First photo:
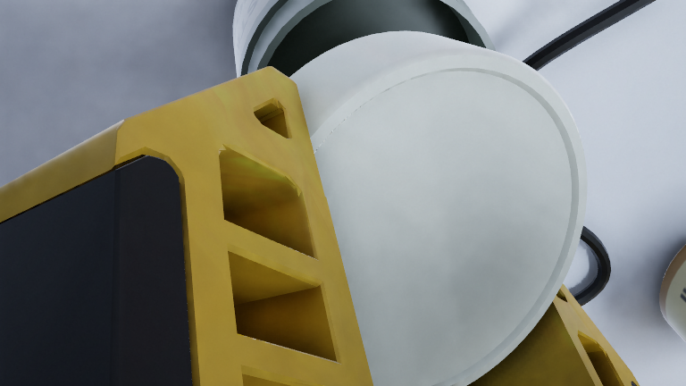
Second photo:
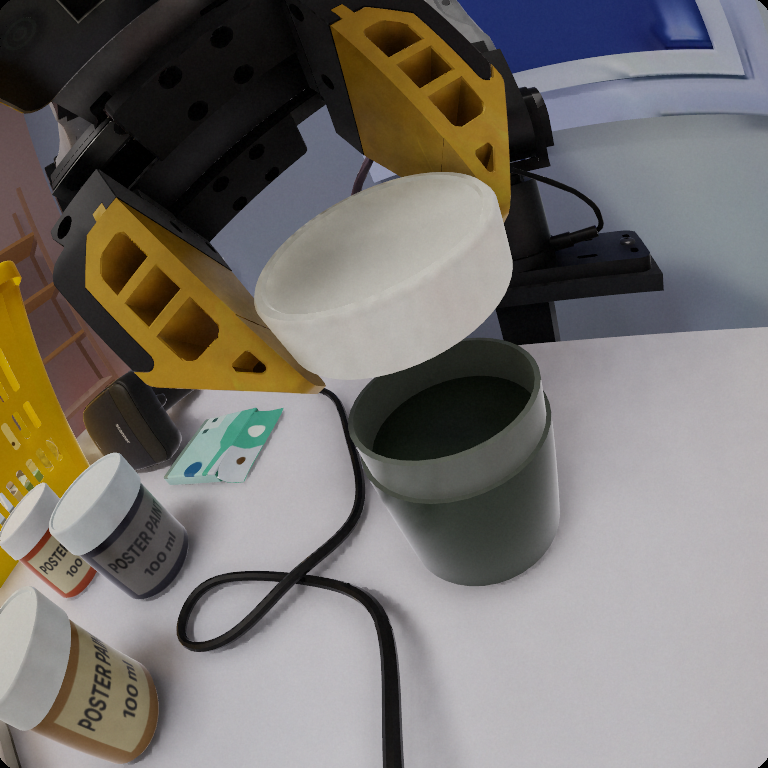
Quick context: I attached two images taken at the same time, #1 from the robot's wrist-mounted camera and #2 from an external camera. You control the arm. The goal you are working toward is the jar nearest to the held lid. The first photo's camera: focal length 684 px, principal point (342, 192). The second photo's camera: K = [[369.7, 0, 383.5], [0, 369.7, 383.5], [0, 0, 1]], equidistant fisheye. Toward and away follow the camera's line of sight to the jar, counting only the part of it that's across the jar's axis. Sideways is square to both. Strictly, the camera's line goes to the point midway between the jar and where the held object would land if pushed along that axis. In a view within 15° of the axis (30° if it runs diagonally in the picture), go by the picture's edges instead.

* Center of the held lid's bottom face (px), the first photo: (386, 207)
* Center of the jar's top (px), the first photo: (379, 112)
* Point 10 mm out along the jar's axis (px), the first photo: (391, 133)
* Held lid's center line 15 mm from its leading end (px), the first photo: (439, 247)
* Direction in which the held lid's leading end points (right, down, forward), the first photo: [-0.43, -0.34, 0.83]
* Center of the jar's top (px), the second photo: (440, 390)
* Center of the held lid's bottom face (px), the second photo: (392, 284)
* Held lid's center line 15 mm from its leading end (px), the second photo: (363, 229)
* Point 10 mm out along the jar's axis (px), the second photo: (427, 355)
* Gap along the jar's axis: 26.6 mm
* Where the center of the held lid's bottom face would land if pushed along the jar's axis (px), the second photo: (428, 379)
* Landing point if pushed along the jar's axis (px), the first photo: (354, 138)
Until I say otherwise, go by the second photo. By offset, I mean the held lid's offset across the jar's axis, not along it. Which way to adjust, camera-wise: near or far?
Near.
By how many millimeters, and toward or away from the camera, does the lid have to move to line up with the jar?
6.6 mm toward the camera.
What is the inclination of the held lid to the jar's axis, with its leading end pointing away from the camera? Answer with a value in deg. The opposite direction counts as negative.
16
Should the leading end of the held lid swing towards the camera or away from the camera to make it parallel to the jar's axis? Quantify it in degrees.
Towards, 16°
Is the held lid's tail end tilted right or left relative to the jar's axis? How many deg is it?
Left, 4°
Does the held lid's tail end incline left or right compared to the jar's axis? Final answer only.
Left
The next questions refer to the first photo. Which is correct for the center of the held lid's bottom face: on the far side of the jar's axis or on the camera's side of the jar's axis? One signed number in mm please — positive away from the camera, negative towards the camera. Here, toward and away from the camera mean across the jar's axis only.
2.5
